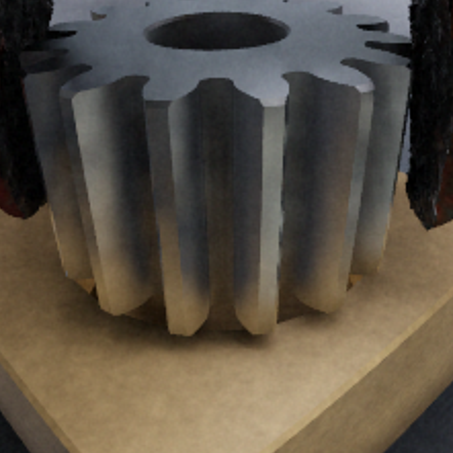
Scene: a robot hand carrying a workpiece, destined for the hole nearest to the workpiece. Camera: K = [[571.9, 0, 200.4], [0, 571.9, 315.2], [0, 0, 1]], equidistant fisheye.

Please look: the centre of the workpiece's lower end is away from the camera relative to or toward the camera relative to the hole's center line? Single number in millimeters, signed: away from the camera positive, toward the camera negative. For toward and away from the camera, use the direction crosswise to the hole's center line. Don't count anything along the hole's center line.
-3
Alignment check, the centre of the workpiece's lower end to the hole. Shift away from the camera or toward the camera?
Away
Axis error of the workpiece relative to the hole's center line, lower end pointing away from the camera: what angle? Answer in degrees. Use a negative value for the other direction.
1
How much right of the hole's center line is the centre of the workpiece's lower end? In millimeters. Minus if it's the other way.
0
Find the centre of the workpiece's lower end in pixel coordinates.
x=221, y=220
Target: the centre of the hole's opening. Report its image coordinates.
x=219, y=220
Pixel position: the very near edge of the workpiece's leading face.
x=225, y=340
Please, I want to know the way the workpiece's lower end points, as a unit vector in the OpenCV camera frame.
[0.04, 0.72, 0.70]
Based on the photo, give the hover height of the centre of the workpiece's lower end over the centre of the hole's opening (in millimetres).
2 mm
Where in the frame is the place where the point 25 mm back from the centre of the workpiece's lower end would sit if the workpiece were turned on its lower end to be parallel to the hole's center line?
x=215, y=30
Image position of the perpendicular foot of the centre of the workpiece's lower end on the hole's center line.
x=218, y=207
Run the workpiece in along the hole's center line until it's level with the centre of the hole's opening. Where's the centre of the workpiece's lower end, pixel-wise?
x=222, y=233
